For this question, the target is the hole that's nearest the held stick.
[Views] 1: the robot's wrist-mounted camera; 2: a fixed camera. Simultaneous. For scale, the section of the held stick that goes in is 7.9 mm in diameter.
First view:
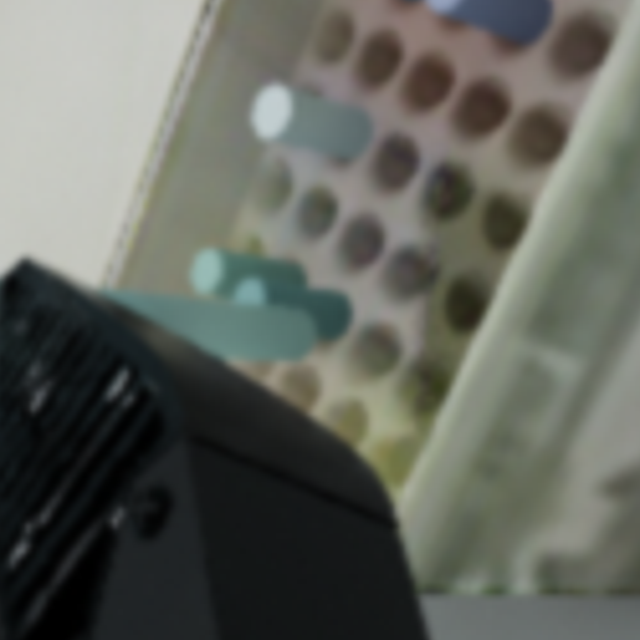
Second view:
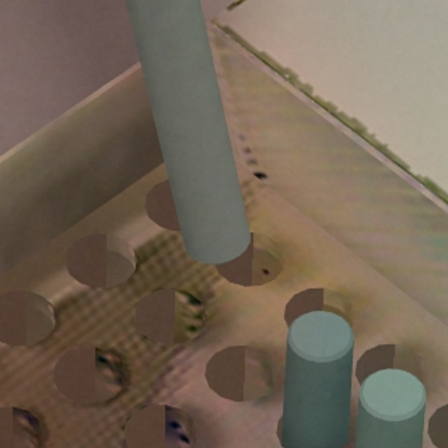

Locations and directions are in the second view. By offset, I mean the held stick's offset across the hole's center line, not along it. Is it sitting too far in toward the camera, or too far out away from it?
Too far out away from it
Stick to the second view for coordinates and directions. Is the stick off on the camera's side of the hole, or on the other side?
the other side
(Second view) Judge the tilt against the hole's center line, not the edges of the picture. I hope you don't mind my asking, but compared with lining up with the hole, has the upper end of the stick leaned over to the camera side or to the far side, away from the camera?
Far side
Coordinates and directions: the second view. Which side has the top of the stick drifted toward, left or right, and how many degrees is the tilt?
Left, 11°
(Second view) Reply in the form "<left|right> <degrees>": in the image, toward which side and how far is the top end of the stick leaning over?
left 11
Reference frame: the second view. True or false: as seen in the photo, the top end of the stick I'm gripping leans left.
True
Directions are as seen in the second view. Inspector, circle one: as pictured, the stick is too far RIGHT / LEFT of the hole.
Left
